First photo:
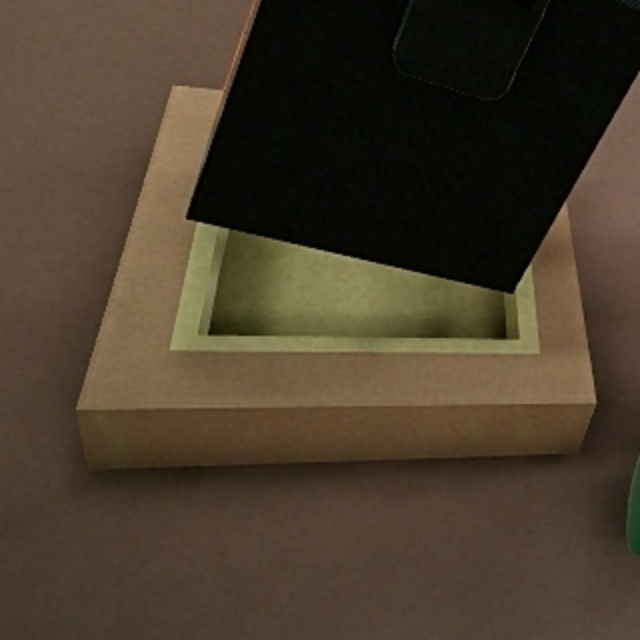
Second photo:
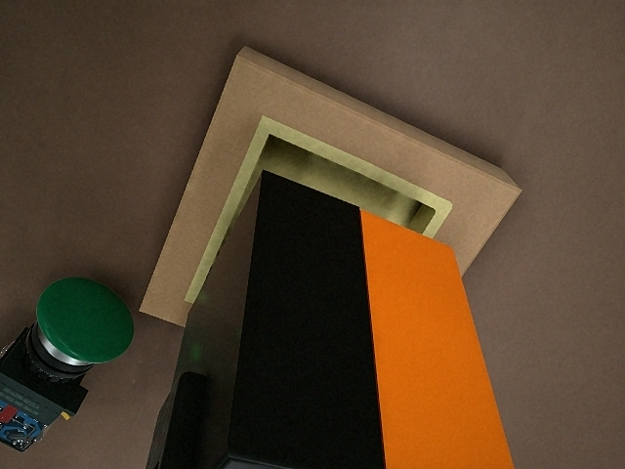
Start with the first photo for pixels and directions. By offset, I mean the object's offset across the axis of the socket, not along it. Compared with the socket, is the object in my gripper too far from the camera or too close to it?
It's too close to the camera.

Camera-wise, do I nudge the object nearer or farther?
farther

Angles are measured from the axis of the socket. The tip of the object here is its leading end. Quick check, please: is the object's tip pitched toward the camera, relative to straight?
Yes

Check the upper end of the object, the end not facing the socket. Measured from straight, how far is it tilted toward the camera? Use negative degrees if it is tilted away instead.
-6.8°

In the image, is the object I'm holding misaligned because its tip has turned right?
No

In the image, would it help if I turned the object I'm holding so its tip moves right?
Yes

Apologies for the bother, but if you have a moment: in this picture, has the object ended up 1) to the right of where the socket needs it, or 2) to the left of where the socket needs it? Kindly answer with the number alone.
2

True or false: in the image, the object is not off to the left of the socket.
False

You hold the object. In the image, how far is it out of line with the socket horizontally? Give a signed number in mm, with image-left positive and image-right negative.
+3 mm
